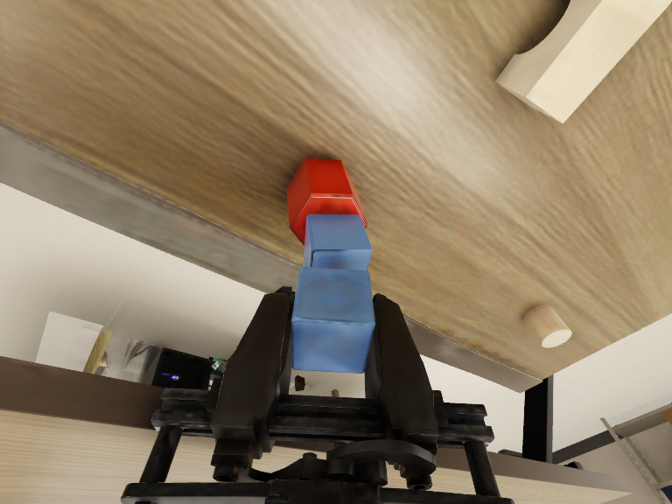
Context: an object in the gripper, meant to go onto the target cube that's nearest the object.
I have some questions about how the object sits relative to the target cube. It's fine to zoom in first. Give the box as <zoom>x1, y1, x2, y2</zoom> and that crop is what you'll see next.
<zoom>230, 210, 410, 390</zoom>
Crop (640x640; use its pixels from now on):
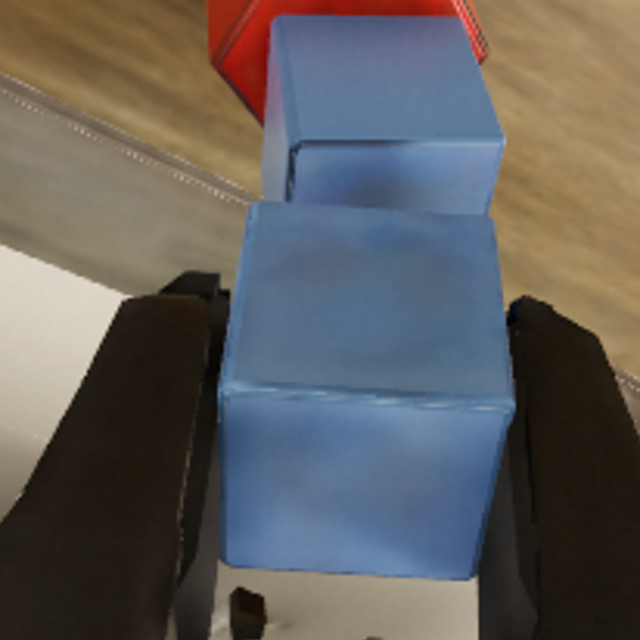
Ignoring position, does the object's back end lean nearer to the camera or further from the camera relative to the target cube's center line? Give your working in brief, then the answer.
If it were straight, the object would be seen about 48° from end-on
It's seen about 43° from end-on
Its back end leans 48 - 43 = 5° nearer to the camera, so its leading end points further from the camera
Answer: Nearer
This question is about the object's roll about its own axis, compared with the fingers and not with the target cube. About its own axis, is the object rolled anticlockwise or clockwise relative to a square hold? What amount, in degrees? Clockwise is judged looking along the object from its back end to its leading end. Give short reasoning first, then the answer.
Across its leading end, its midline runs from x=245, y=292 to x=479, y=307
Square in the fingers, that would run from x=245, y=292 to x=479, y=307
So it's rolled about 0°
Answer: 0°
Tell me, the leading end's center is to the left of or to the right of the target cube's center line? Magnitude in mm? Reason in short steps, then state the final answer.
Leading end at x=362, y=300, target cube at x=386, y=226
Gap along the axis ≈ 12.7 mm
Pushed straight on, it lands at x=350, y=229
Its miss has a component of 36.1 px to the left
Scale that way ≈ 7.49 px/mm
Offset = 36.1 / 7.49 = 4.8 mm
Answer: 4.8 mm left
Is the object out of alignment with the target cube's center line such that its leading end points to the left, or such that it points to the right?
Right
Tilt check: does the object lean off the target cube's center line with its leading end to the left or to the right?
Right
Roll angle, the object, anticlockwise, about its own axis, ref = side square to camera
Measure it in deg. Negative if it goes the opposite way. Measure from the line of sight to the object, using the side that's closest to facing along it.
-3
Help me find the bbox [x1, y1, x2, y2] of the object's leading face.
[243, 198, 496, 389]
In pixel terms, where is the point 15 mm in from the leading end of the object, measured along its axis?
x=360, y=390
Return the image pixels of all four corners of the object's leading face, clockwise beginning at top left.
x=246, y=198, x=496, y=216, x=464, y=389, x=243, y=375
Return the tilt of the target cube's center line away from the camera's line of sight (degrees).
45
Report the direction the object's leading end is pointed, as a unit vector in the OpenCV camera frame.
[0.01, -0.58, 0.81]
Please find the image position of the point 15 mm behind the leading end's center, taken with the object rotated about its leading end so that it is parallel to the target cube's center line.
x=379, y=396
